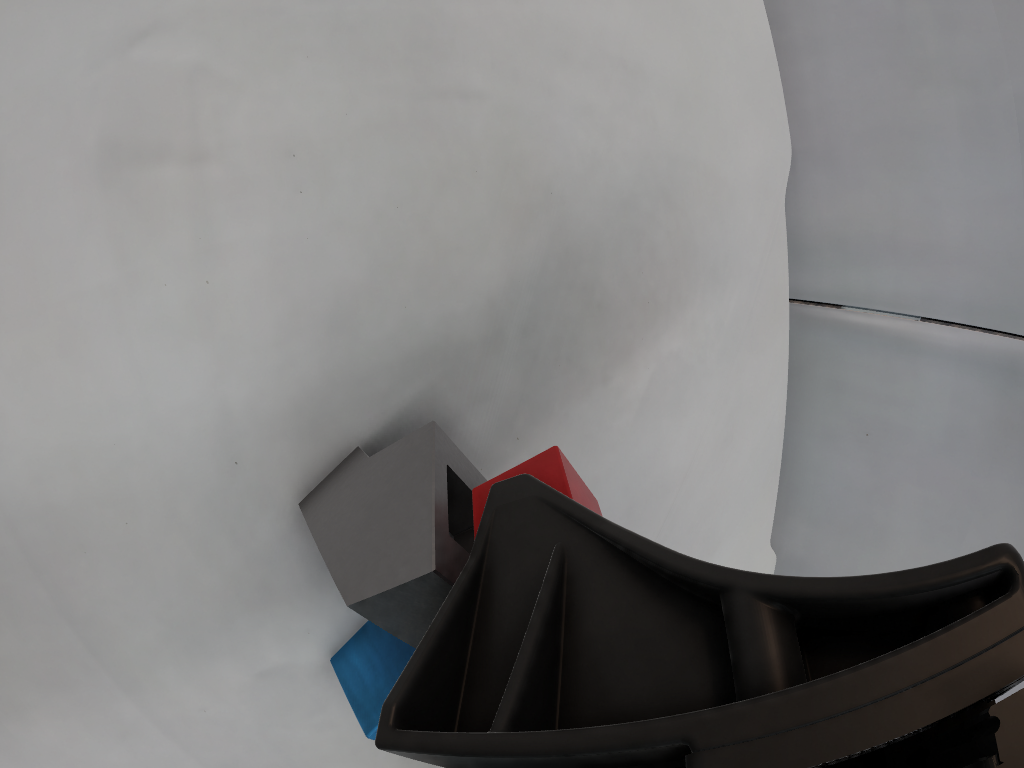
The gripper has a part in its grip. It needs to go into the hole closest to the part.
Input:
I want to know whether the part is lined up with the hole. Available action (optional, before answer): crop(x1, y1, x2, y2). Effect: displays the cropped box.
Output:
crop(350, 400, 680, 730)
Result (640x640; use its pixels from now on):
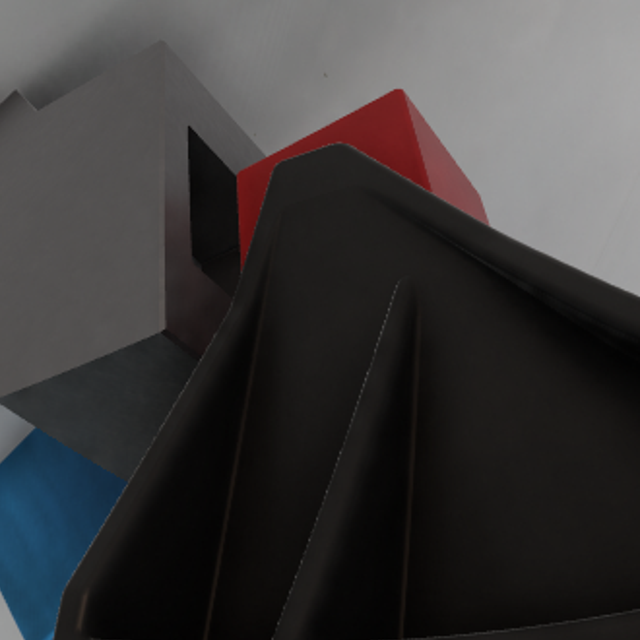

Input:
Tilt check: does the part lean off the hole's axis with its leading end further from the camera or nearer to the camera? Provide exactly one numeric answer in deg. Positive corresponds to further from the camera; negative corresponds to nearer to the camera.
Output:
1

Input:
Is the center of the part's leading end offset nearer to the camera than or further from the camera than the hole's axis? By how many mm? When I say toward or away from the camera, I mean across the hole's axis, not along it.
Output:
Nearer, 2 mm

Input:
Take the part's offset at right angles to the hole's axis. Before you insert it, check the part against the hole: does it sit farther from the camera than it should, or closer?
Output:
Closer

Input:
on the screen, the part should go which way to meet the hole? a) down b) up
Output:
b

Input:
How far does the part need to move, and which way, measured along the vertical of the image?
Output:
10 mm toward the top
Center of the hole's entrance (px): [243, 241]
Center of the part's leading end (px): [290, 288]
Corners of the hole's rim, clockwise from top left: [187, 123], [282, 224], [301, 358], [191, 263]
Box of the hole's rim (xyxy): [187, 123, 301, 358]
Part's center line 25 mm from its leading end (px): [434, 218]
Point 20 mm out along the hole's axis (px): [353, 187]
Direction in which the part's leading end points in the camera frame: [-0.85, 0.50, 0.19]
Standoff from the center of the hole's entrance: 4 mm
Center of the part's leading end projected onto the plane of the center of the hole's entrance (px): [266, 299]
